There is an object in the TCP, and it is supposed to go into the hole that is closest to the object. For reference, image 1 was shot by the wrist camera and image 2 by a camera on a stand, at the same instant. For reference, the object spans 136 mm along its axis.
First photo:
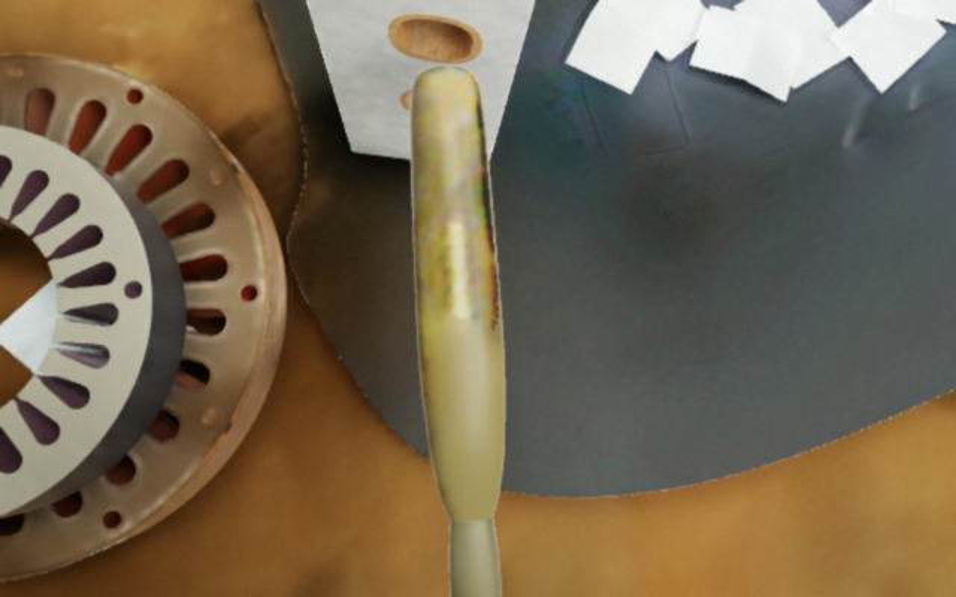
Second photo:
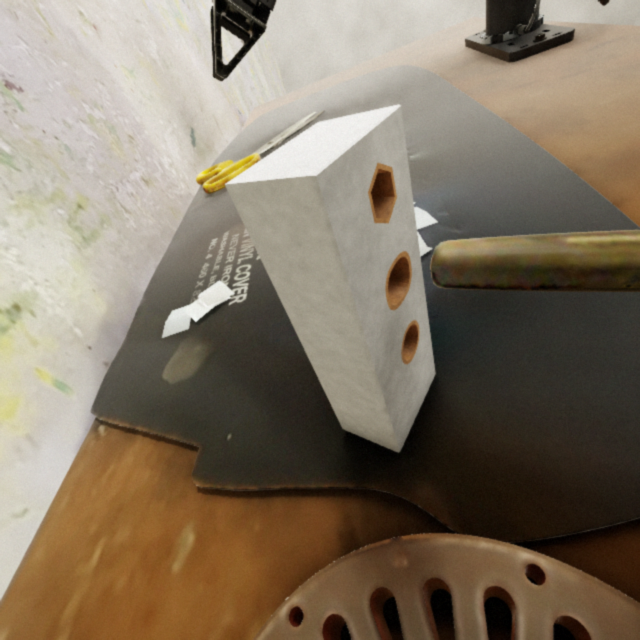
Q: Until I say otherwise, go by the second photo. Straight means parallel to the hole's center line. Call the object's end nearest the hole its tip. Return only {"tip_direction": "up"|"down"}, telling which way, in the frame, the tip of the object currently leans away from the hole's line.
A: {"tip_direction": "down"}

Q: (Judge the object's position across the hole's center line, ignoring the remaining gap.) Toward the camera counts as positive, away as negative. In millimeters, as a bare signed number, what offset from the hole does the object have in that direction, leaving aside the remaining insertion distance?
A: 0.7

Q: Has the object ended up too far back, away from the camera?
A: No

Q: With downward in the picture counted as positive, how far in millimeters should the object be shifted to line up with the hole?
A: +5.0 mm

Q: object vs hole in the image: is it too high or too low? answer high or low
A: high

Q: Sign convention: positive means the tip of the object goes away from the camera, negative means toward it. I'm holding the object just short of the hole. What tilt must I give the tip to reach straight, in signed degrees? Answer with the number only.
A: 7

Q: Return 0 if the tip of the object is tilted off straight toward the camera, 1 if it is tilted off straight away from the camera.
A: 0
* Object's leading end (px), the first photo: (444, 76)
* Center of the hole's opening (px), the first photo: (435, 40)
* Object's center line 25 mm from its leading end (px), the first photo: (452, 218)
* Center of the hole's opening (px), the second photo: (399, 280)
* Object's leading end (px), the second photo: (433, 265)
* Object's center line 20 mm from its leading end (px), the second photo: (523, 263)
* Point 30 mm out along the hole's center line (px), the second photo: (523, 294)
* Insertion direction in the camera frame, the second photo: [-0.80, -0.17, 0.58]
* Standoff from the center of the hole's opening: 0.0089 m
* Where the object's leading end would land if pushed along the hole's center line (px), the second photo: (400, 262)
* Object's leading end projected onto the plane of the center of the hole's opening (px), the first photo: (450, 28)
